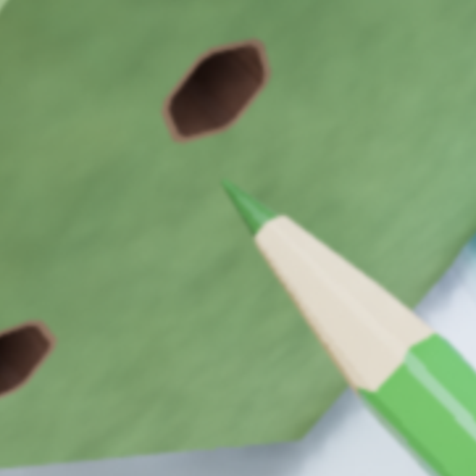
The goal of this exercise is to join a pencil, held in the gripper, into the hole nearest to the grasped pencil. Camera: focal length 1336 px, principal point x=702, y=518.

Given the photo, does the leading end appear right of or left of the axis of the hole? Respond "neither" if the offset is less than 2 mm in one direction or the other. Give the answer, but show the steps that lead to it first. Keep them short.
Leading end at x=223, y=181, hole at x=217, y=91
Gap along the axis ≈ 6.9 mm
Pushed straight in, it lands at x=161, y=117
Its miss has a component of 58.1 px left
Scale that way ≈ 13.21 px/mm
Offset = 58.1 / 13.21 = 4.4 mm
=> left

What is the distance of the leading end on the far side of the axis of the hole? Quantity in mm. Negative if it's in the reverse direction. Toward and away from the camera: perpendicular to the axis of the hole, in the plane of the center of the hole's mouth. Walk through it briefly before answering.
Leading end at x=223, y=181, hole at x=217, y=91
Gap along the axis ≈ 6.9 mm
Pushed straight in, it lands at x=161, y=117
Its miss has a component of 19.1 px toward the camera
Scale that way ≈ 7.36 px/mm
Offset = 19.1 / 7.36 = 2.6 mm
=> -2.6

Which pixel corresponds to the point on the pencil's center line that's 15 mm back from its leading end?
x=359, y=324

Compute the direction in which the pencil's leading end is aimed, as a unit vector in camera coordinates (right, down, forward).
[-0.69, -0.72, 0.07]

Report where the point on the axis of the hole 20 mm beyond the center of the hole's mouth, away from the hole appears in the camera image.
x=395, y=273

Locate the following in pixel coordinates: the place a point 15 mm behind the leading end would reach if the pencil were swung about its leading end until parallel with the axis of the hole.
x=360, y=322
